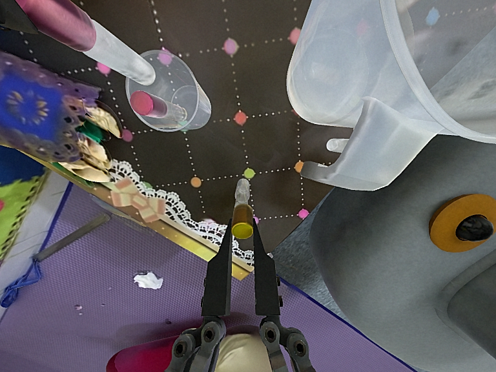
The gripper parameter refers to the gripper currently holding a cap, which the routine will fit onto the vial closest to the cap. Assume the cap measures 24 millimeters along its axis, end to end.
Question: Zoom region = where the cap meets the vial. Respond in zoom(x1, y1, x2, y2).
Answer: zoom(190, 160, 290, 260)
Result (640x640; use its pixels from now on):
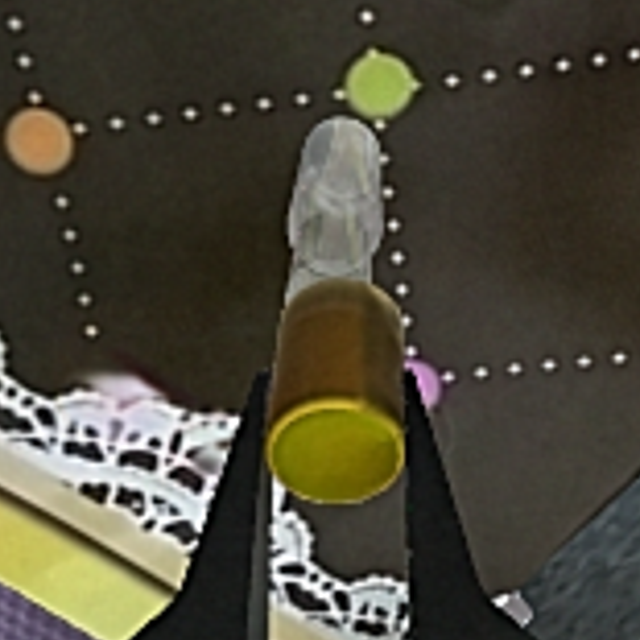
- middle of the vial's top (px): (329, 298)
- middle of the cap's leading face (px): (341, 328)
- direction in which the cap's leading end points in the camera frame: [0.00, -0.49, 0.87]
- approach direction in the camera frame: [-0.01, -0.30, 0.95]
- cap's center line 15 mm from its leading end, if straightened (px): (339, 384)
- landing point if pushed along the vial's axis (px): (342, 296)

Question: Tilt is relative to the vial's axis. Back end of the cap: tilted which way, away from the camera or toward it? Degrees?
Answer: Away from the camera, 11.7°

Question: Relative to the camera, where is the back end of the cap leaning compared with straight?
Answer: Away from the camera

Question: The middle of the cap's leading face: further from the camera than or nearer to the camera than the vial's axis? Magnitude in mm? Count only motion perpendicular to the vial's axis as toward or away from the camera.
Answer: 0 mm
